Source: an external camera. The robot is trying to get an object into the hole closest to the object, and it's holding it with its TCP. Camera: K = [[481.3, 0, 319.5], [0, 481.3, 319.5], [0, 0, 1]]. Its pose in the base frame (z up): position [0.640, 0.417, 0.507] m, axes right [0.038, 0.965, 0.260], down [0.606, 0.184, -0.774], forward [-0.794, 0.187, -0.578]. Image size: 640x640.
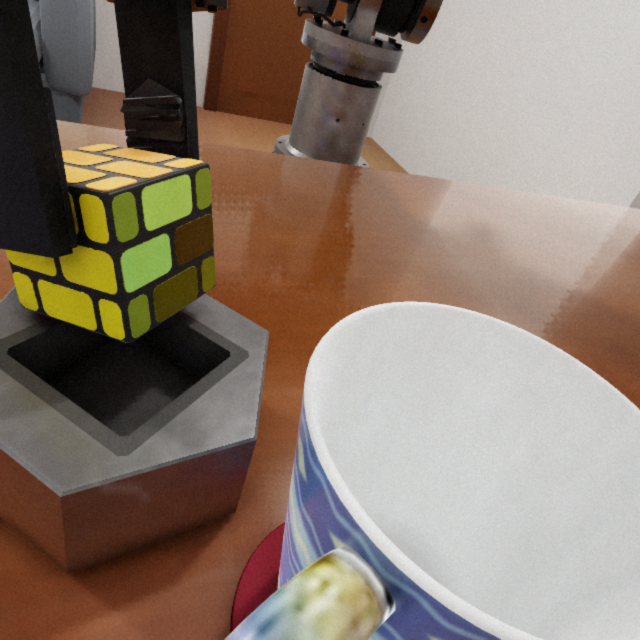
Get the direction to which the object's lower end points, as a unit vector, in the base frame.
[0.12, 0.19, -0.97]
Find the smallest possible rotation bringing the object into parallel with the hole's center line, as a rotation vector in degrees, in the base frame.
[-11, 7, 0]
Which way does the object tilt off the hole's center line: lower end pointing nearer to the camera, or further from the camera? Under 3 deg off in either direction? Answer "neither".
nearer
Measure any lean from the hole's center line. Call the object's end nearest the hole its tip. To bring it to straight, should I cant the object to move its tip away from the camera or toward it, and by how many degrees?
Tip away from the camera, 10°
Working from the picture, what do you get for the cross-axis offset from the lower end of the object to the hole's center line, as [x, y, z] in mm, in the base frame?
[24.2, 7.6, 0.0]
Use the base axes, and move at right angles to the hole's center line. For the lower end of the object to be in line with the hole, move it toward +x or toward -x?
+x
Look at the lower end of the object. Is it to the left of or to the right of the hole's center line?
left
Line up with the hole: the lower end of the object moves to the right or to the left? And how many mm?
right, 2 mm
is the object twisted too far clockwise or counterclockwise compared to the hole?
counterclockwise
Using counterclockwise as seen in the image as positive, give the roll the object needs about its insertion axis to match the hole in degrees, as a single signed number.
-5
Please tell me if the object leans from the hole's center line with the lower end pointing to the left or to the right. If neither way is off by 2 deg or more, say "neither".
right
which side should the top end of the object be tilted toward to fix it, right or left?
right
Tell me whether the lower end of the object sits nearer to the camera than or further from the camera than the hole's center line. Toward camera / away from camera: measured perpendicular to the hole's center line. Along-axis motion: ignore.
further
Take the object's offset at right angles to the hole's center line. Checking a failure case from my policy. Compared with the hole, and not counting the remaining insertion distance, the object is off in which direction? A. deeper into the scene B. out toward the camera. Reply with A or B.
A
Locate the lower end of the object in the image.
[125, 297]
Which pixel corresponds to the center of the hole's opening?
[127, 352]
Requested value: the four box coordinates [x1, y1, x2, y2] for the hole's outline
[2, 290, 233, 439]
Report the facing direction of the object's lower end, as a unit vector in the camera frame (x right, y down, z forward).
[-0.07, 0.86, 0.50]
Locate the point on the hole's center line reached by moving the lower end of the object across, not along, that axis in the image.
[128, 338]
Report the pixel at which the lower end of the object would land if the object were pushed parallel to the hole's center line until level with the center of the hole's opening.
[124, 310]
